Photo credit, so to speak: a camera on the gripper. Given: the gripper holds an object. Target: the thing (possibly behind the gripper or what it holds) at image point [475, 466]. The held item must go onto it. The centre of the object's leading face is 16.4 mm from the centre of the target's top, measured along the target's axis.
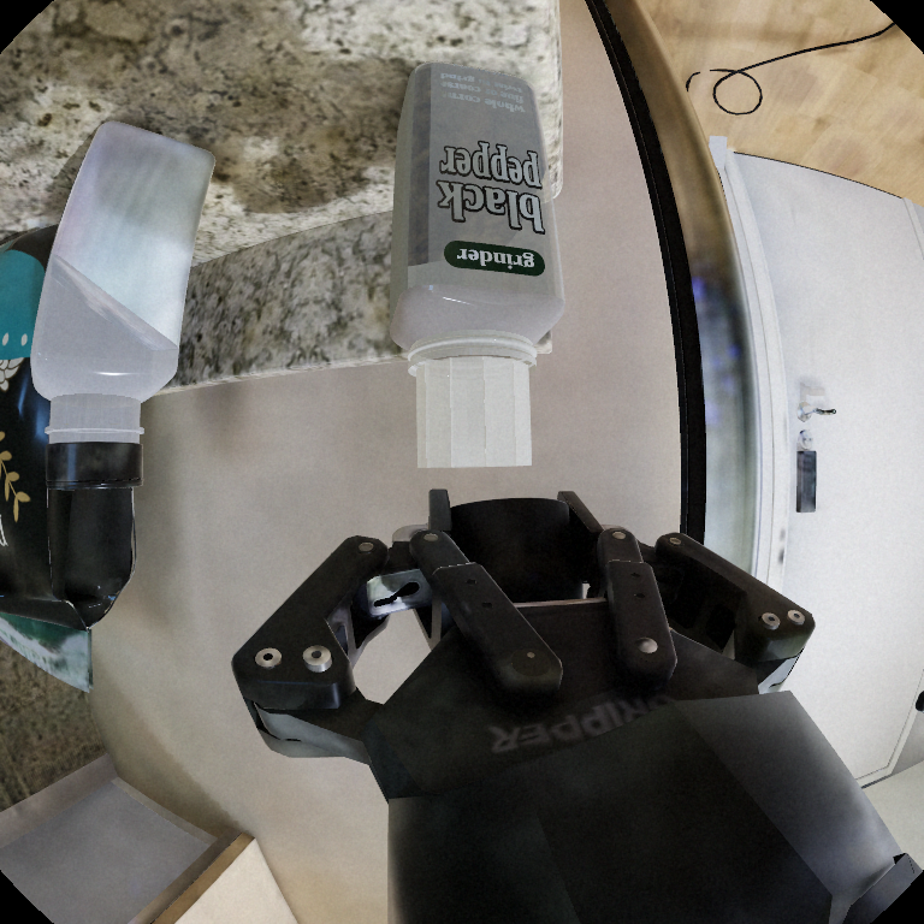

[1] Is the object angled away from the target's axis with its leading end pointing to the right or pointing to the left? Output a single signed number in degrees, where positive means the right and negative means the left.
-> -2
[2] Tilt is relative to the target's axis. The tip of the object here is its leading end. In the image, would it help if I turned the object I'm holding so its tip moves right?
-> Yes
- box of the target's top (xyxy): [418, 465, 532, 467]
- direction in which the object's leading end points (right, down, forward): [-0.04, -0.96, 0.27]
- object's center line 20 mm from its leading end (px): (508, 562)
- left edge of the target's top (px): (418, 467)
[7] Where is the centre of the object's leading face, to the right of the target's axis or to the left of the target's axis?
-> right
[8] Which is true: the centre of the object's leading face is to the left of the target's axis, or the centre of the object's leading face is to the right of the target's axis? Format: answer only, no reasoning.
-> right
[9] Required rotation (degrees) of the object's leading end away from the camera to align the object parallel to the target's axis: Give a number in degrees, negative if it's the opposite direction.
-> -16
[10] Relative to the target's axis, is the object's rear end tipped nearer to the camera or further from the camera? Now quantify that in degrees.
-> nearer, 16 deg
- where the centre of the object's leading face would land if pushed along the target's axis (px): (505, 465)
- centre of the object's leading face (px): (505, 509)
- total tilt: 16 deg
